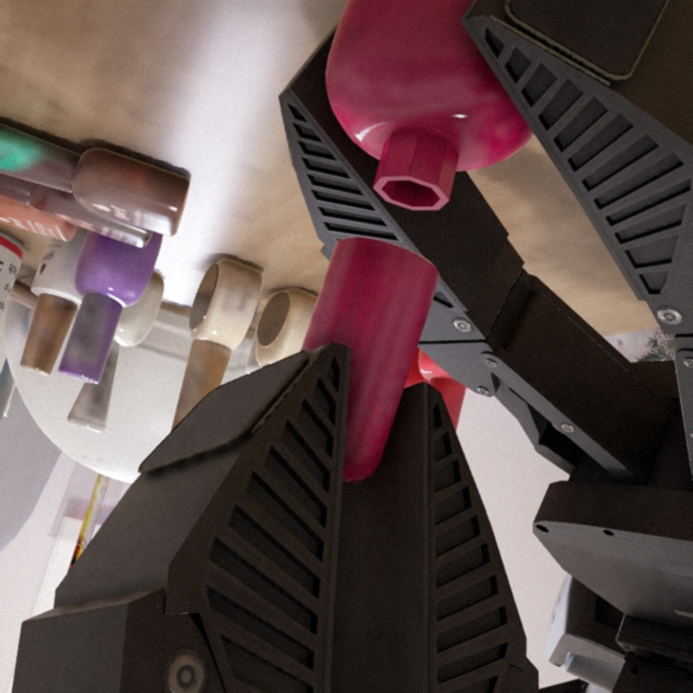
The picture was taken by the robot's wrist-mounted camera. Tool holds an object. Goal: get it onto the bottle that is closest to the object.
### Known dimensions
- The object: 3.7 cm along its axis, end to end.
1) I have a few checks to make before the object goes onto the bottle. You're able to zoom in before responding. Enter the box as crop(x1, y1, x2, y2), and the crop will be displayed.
crop(250, 60, 670, 480)
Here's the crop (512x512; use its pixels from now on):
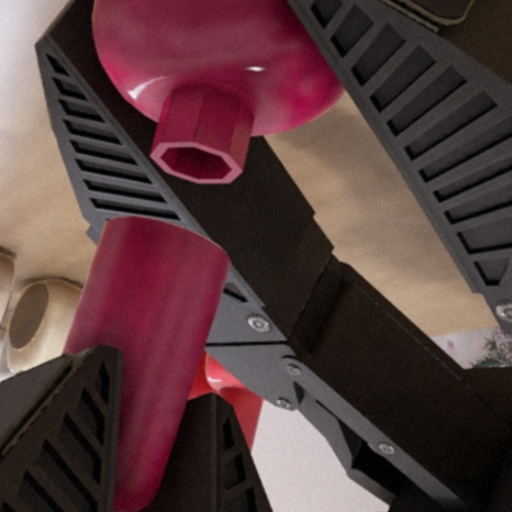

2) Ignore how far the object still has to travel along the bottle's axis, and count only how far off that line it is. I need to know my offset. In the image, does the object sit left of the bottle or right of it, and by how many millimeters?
Left of it, 1.0 mm

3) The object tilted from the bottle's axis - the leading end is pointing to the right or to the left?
Right

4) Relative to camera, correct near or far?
Far

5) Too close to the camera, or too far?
Too close.

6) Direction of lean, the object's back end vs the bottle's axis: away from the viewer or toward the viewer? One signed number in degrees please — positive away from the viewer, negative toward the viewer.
4

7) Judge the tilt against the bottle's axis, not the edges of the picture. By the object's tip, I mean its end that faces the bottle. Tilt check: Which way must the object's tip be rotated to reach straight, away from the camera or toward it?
The tip must be rotated 4° away from the camera.
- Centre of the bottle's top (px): (196, 164)
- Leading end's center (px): (169, 241)
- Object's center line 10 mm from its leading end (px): (146, 310)
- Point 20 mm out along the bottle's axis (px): (164, 292)
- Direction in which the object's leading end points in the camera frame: [0.31, -0.94, 0.16]
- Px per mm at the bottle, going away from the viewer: 2.9
